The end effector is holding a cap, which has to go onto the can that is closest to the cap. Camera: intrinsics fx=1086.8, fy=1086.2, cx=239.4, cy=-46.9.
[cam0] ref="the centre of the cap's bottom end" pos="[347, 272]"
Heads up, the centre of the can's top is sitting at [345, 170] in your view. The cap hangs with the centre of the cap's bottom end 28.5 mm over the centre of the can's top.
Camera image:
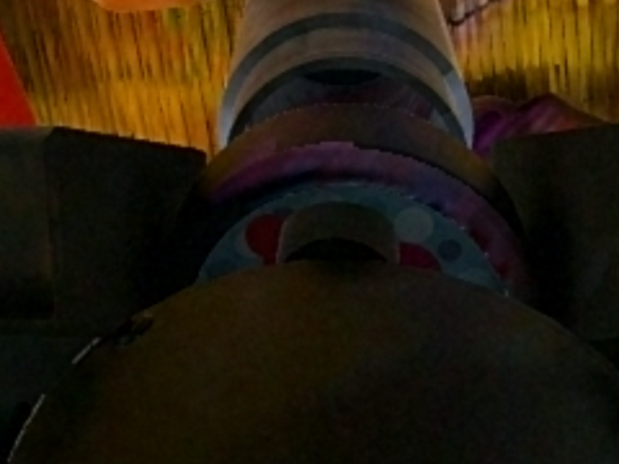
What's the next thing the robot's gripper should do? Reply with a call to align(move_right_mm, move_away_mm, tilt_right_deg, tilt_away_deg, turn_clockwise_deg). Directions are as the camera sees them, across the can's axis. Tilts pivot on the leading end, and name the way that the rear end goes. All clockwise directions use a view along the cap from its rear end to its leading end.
align(0.3, -0.5, 1, 6, 0)
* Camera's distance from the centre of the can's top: 18.2 cm
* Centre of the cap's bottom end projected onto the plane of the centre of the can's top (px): [344, 172]
